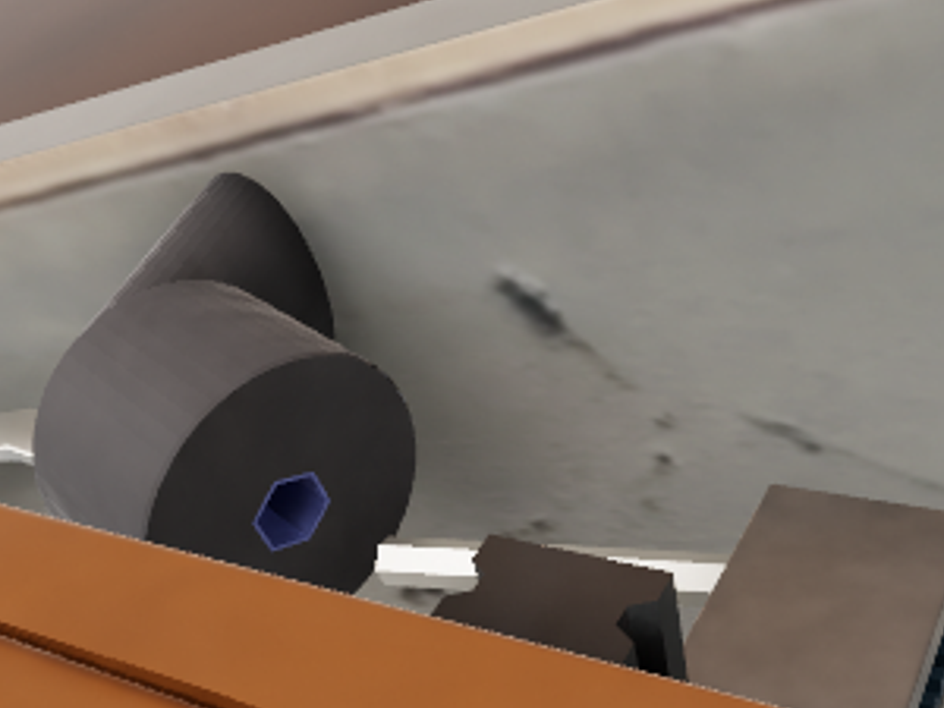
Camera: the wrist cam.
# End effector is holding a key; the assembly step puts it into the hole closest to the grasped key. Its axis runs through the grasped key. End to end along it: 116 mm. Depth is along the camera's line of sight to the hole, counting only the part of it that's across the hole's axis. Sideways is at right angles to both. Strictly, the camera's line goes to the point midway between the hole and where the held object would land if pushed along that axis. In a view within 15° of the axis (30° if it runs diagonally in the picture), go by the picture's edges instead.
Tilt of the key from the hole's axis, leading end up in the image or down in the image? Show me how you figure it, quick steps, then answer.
Leading end at (386,560)
30 mm back along its center line: (583,570)
If it were straight, that would be at (533,666)
The difference has a component of 109.7 px up in the image
At about 7.45 px/mm, that's 109.7 / 7.45 = 14.7 mm
Its rear end leans asin(14.7 / 30) = 29° that way, so its leading end points down in the image
So: Down
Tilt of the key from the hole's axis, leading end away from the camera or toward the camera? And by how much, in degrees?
Toward, 7°
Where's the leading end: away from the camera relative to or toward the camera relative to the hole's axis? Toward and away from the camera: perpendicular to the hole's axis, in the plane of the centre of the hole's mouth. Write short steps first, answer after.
Leading end at (386,560), hole at (292,511)
Gap along the axis ≈ 13.2 mm
Pushed straight in, it lands at (331,520)
Its miss has a component of 36.6 px away from the camera
Scale that way ≈ 4.46 px/mm
Offset = 36.6 / 4.46 = 8.2 mm
So: Away
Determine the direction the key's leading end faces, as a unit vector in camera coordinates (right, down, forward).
[-0.92, -0.04, 0.39]
